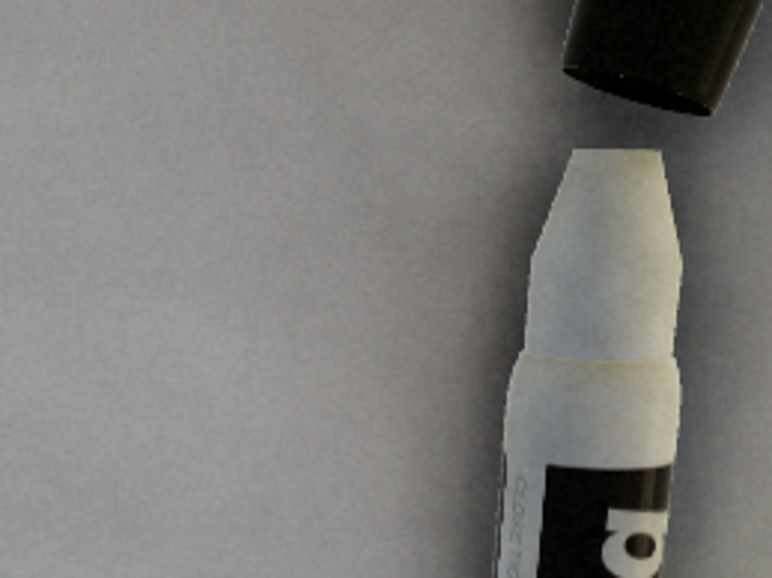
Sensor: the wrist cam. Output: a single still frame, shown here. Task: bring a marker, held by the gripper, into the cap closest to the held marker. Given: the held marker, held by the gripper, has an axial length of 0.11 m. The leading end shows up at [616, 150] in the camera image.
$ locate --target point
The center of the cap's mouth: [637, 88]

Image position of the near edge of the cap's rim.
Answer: [641, 78]
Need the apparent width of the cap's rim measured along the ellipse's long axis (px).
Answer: 158 px
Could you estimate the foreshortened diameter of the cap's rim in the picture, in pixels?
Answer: 22 px
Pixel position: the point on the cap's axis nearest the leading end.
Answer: [617, 150]
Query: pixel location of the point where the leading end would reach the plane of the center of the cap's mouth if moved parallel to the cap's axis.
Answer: [637, 88]
